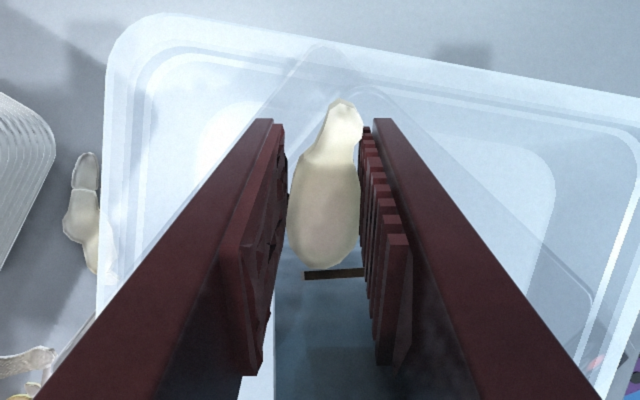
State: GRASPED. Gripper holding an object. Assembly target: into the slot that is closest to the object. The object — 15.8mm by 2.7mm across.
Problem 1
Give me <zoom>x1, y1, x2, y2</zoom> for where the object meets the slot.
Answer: <zoom>130, 90, 420, 380</zoom>
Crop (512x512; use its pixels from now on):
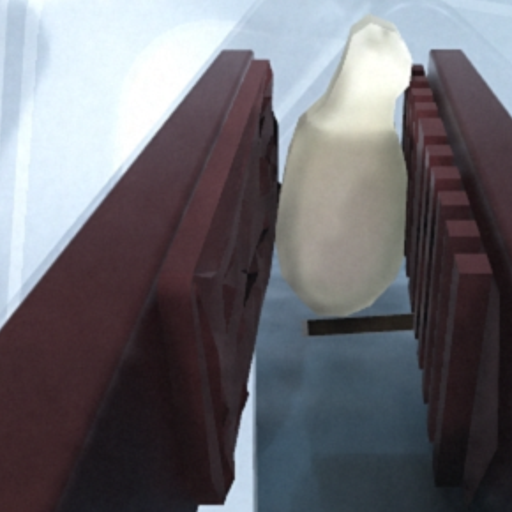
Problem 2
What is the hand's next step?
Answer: Swing the object's rear end 8° left and 10° to the far side, pivoting on its leading end. Shift the object 5 mm right and 1 mm to the far side. Then slide it straight in.
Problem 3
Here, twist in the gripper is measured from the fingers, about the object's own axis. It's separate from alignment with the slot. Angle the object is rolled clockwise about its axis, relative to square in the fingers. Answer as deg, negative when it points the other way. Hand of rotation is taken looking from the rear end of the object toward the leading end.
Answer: -10
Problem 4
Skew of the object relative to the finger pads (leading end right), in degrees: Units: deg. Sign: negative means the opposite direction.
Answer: -7
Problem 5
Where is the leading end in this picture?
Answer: (334, 310)
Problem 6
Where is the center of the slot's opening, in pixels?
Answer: (378, 323)
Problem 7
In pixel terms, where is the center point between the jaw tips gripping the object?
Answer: (341, 137)
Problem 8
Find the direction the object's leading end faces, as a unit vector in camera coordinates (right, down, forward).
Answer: [-0.12, 0.92, 0.38]
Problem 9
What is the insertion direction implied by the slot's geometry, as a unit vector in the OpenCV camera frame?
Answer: [0.01, 0.98, 0.21]
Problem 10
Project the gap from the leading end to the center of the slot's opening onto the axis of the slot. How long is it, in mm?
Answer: 2 mm
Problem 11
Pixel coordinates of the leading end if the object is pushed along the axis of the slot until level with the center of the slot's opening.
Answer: (334, 328)
